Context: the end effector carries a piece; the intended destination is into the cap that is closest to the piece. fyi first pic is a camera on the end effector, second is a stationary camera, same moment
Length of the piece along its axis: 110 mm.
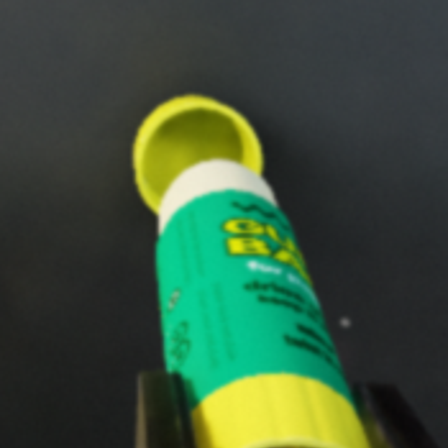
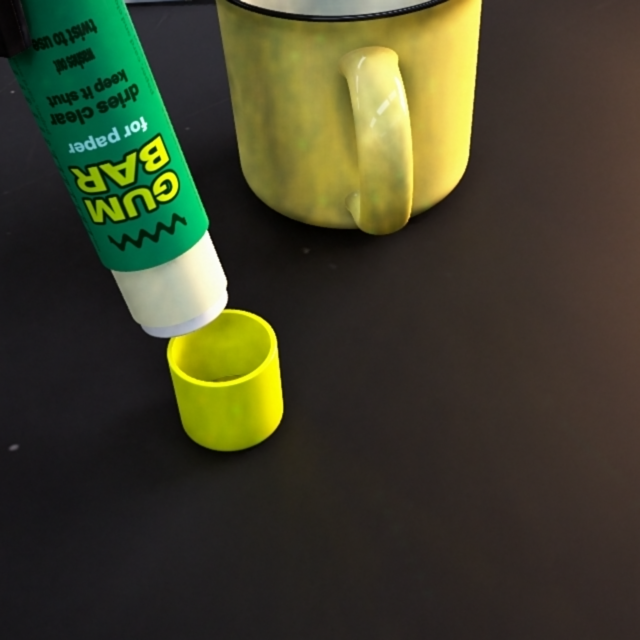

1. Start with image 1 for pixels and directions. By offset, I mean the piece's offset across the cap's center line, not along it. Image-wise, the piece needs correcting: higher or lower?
Higher

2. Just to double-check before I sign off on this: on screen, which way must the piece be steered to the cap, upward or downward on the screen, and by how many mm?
Upward, 8.5 mm

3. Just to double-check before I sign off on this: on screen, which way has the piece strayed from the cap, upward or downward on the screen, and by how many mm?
Downward, 8.5 mm

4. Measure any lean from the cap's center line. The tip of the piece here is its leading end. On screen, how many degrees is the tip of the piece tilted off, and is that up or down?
15°, up

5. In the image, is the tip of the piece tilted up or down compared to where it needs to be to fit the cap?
up

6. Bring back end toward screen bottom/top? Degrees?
Toward screen top, 15°

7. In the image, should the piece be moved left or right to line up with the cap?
Left

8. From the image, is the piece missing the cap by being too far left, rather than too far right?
No
